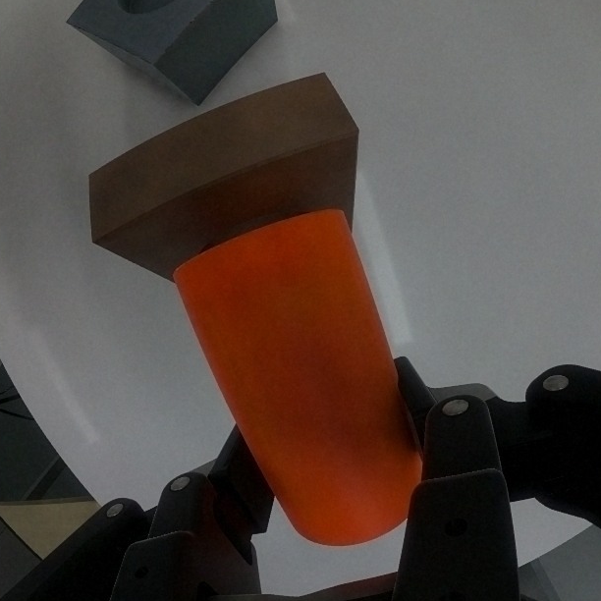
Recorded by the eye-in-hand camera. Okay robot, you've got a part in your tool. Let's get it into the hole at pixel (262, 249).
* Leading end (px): [257, 241]
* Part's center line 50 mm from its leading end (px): [324, 415]
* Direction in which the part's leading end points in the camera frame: [-0.34, -0.92, -0.18]
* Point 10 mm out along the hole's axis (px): [271, 276]
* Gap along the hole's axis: 9.0 mm
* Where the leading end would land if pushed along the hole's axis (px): [247, 212]
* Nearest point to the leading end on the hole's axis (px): [270, 273]

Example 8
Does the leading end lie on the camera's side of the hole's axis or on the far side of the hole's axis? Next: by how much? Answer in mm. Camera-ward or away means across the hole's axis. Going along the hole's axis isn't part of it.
Camera's side, 28.0 mm

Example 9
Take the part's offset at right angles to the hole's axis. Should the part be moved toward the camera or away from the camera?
away from the camera

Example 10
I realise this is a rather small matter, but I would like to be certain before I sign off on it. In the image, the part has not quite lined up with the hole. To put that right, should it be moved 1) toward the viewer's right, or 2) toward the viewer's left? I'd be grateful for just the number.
1

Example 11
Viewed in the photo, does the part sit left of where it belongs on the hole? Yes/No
Yes

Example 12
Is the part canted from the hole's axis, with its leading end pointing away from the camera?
No

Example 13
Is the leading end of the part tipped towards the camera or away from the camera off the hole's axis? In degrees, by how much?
Towards, 18°

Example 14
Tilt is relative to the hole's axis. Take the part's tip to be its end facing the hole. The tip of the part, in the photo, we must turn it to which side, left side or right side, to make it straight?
right

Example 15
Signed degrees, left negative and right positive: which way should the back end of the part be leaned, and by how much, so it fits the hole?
-2°
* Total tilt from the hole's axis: 18°
